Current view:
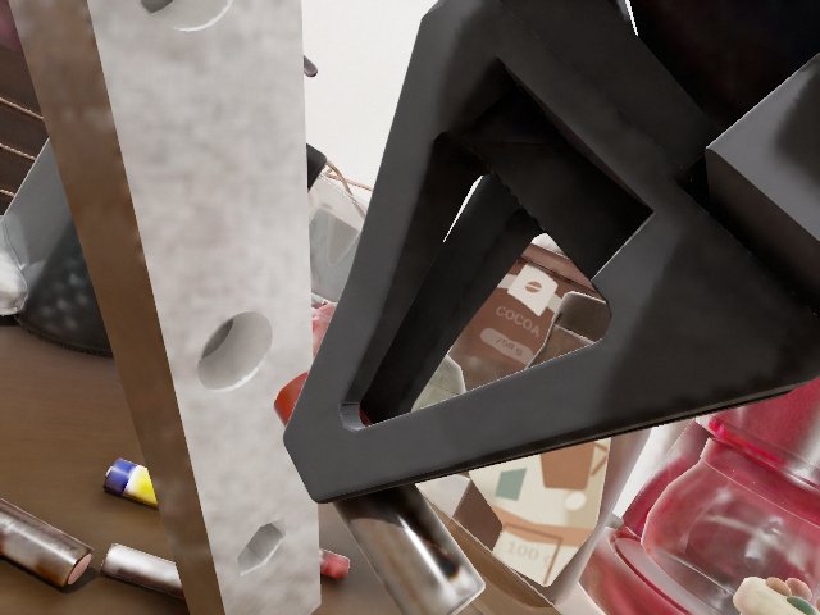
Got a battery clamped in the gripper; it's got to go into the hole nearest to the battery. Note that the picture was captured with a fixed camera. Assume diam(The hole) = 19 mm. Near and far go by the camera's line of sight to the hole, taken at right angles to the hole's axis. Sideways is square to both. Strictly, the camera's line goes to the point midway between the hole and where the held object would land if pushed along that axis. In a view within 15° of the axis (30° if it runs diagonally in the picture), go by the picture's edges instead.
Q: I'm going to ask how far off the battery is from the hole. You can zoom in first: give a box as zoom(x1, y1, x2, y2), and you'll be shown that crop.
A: zoom(150, 180, 560, 590)
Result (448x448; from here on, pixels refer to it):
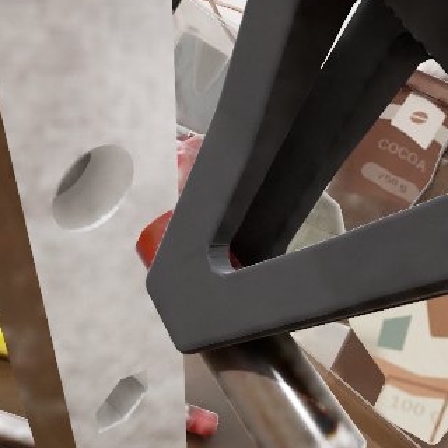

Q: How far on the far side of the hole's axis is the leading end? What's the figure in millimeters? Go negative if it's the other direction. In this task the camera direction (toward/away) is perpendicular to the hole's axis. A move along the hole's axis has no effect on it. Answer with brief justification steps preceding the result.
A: Leading end at (165, 225), hole at (95, 189)
Gap along the axis ≈ 17.1 mm
Pushed straight in, it lands at (105, 183)
Its miss has a component of 4.8 px to the far side
Scale that way ≈ 3.34 px/mm
Offset = 4.8 / 3.34 = 1.4 mm
=> +1.4

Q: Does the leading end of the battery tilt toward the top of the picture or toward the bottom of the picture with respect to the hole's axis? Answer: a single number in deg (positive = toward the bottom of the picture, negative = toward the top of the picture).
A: -18
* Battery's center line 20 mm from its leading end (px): (223, 312)
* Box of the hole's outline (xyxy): [52, 144, 133, 232]
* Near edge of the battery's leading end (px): (149, 214)
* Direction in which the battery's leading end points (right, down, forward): [-0.58, -0.68, 0.45]
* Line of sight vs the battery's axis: 63°
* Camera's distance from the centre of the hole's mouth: 13.0 cm
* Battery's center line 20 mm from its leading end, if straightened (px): (246, 282)
